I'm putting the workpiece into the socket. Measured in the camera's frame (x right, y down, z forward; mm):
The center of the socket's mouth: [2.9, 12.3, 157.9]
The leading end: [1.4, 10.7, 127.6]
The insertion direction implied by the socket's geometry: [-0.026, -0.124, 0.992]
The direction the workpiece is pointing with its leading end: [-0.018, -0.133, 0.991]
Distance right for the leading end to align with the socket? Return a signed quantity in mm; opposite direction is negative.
2.4

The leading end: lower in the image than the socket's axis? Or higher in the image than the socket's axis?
higher

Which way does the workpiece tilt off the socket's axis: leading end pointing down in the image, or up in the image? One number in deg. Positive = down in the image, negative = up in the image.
0

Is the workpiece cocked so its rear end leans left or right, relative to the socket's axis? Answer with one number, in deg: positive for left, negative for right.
0
